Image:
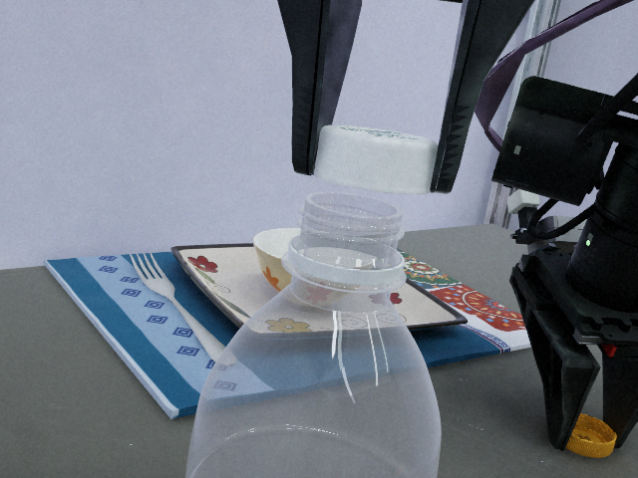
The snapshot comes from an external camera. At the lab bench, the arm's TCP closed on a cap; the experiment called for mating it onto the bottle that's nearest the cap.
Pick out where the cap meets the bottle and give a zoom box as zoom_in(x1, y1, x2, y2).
zoom_in(270, 50, 510, 290)
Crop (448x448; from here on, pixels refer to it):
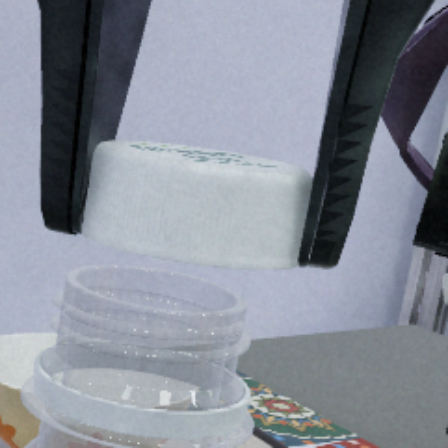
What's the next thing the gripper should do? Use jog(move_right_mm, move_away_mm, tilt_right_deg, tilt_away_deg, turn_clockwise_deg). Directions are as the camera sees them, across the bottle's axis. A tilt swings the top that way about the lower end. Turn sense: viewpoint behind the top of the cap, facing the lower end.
jog(-3.6, -4.7, 1, -3, 0)
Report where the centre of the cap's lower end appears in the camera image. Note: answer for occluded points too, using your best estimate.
(190, 246)
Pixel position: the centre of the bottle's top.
(156, 287)
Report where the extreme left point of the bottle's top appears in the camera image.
(65, 272)
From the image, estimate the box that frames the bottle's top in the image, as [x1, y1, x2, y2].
[66, 264, 247, 314]
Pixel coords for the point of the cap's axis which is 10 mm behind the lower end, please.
(201, 174)
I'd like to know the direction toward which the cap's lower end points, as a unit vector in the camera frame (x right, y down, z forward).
[-0.13, 0.96, 0.23]
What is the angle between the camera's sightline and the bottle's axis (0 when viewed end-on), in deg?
77°
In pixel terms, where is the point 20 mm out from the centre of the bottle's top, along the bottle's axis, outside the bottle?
(180, 140)
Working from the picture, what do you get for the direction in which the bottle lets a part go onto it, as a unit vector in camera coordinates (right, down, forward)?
[-0.14, 0.95, 0.28]
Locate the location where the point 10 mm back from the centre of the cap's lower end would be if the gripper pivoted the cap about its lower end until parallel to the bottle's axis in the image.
(202, 174)
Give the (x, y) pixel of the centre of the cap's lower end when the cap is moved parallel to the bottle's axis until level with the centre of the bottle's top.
(184, 284)
